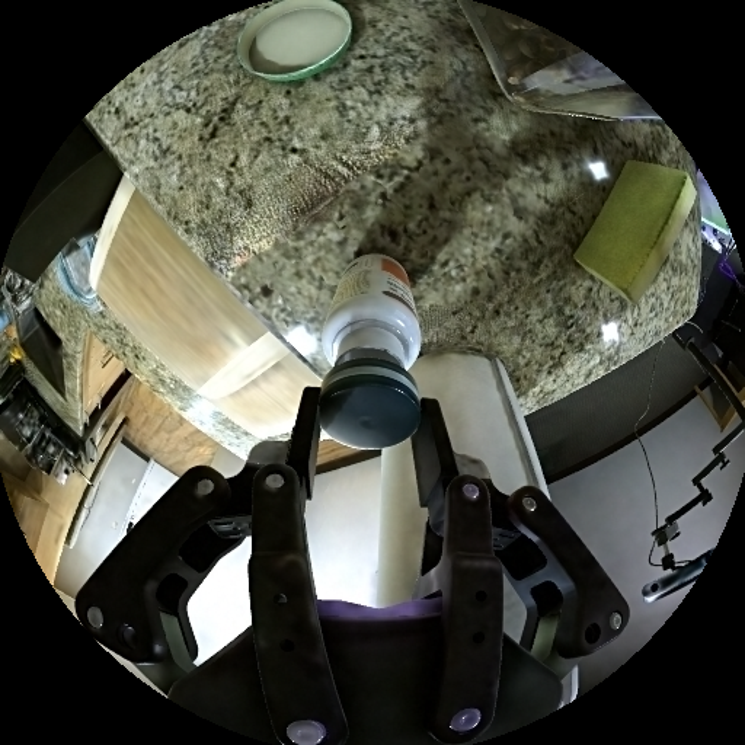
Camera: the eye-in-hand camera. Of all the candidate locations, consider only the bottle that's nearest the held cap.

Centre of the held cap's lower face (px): [369, 396]
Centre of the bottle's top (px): [369, 375]
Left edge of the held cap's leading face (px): [320, 393]
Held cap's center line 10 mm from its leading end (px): [368, 414]
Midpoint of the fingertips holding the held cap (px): [368, 409]
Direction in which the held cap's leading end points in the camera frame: [0.03, -0.65, 0.76]
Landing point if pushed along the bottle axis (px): [370, 378]
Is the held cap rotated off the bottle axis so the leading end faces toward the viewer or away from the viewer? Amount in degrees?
1° away
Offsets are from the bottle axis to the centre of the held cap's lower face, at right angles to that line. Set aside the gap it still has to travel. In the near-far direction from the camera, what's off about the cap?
It's too far from the camera.
